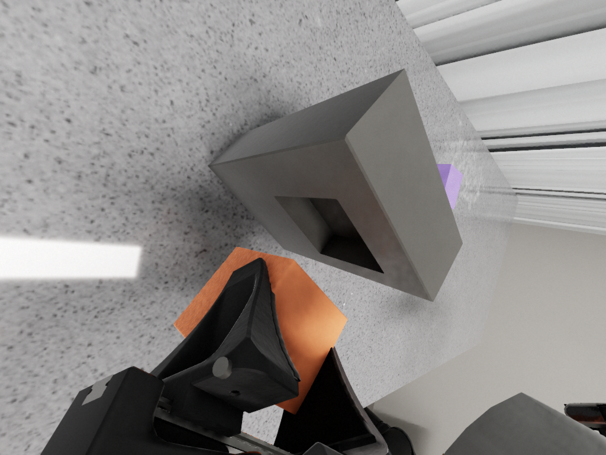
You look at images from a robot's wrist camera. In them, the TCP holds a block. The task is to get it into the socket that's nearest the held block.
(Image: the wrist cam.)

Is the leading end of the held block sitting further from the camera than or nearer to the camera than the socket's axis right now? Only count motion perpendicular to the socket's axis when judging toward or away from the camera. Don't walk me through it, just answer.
further
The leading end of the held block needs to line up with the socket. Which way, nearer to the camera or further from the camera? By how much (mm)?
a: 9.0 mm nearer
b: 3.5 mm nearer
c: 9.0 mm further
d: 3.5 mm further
a
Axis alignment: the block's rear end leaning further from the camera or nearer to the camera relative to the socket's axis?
nearer
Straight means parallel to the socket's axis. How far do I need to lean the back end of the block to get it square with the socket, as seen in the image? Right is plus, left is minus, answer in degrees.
-4°
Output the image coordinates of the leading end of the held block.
(290, 281)
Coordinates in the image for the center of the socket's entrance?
(326, 232)
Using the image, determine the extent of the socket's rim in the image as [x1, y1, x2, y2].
[273, 195, 384, 273]
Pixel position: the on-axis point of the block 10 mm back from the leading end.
(281, 294)
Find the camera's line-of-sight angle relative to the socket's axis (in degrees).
68°
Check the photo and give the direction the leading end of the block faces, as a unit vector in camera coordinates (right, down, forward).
[0.52, -0.74, 0.42]
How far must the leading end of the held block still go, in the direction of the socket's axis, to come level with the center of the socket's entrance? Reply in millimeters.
38.2 mm
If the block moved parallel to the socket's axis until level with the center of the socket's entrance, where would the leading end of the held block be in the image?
(323, 237)
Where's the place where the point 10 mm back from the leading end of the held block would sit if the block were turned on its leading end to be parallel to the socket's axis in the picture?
(280, 293)
